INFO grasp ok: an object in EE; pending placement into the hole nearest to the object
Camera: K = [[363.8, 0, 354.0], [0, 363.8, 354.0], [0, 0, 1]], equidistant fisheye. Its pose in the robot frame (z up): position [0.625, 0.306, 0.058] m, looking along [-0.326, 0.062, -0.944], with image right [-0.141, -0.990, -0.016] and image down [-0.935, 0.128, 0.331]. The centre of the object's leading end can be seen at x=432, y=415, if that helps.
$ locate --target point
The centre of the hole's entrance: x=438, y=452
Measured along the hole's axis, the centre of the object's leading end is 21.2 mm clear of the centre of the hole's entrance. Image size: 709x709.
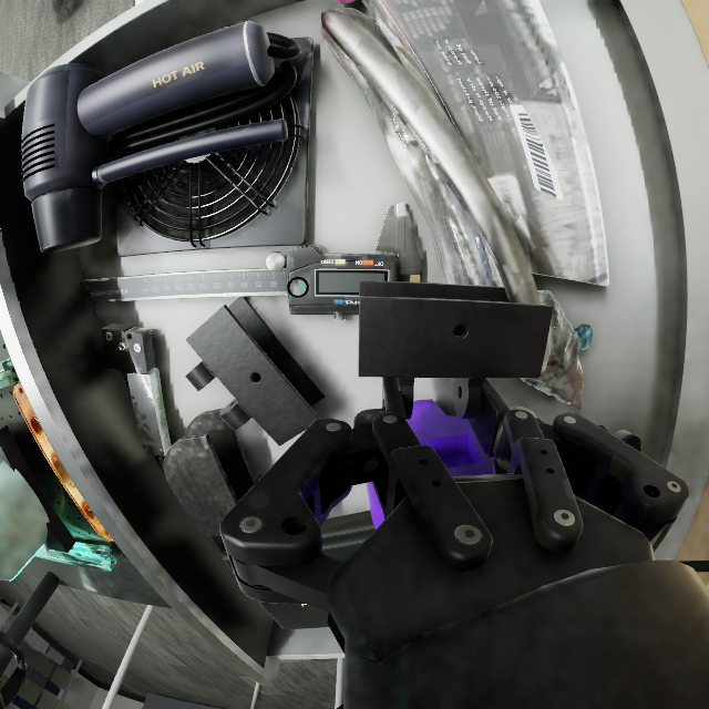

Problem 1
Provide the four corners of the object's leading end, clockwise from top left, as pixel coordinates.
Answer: x=392, y=408, x=466, y=408, x=472, y=421, x=394, y=422
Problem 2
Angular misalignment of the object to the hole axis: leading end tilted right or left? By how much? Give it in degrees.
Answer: Left, 9°
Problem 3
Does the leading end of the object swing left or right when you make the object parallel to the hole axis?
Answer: Right
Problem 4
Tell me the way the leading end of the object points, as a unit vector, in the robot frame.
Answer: [-0.99, 0.16, -0.05]
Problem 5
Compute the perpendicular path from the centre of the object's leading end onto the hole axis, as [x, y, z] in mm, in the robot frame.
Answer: [0.0, -1.9, 0.7]
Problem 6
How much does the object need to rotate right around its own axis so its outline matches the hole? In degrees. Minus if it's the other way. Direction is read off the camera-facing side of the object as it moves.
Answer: 0
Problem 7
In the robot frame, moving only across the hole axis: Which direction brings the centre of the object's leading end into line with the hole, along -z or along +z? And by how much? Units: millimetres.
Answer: +z, 0.7 mm
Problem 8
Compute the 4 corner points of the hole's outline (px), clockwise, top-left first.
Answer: x=397, y=443, x=468, y=433, x=482, y=461, x=402, y=474
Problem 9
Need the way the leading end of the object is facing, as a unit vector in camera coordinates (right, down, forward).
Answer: [-0.02, 0.93, 0.38]
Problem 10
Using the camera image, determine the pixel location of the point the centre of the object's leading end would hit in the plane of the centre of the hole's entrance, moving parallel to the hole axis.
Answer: x=434, y=452
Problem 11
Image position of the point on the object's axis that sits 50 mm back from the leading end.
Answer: x=444, y=309
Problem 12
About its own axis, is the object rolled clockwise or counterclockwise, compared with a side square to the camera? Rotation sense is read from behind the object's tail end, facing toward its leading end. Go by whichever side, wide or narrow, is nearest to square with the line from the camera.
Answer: Counterclockwise
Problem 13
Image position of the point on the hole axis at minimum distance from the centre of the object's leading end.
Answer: x=436, y=415
